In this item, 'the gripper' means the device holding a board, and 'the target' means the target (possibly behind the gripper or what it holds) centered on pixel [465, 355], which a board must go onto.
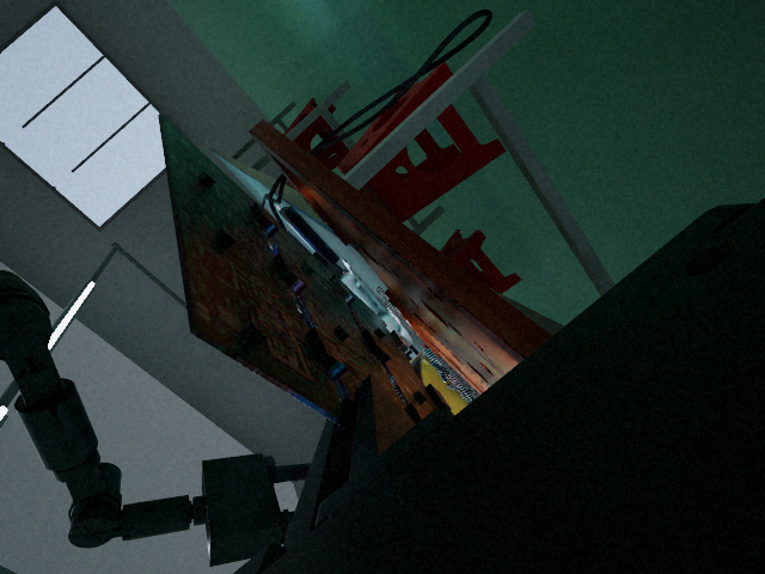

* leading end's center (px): [364, 335]
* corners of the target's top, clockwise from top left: [272, 147], [581, 398], [634, 536], [430, 342]
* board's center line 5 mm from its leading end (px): [355, 343]
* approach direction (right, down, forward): [0.72, -0.69, 0.07]
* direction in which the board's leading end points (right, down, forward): [0.75, -0.66, -0.08]
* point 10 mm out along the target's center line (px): [450, 370]
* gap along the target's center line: 26.8 mm
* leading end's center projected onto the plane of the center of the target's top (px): [409, 292]
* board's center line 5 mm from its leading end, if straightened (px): [355, 344]

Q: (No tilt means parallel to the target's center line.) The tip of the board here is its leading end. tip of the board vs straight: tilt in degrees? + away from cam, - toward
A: -8°

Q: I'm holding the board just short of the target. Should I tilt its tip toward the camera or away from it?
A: Away from the camera.

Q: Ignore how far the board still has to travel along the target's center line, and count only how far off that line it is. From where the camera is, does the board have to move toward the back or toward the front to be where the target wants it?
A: back

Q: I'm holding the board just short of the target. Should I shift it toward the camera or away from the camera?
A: I should shift it away from the camera.

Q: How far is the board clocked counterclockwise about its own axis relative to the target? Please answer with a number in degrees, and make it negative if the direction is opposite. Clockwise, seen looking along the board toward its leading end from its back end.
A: +8

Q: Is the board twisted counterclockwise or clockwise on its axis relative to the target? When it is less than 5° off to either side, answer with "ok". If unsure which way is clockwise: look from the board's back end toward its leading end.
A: counterclockwise

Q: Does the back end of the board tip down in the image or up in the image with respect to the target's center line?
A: up

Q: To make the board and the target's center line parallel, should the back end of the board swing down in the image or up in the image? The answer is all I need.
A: down
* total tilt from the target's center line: 9°
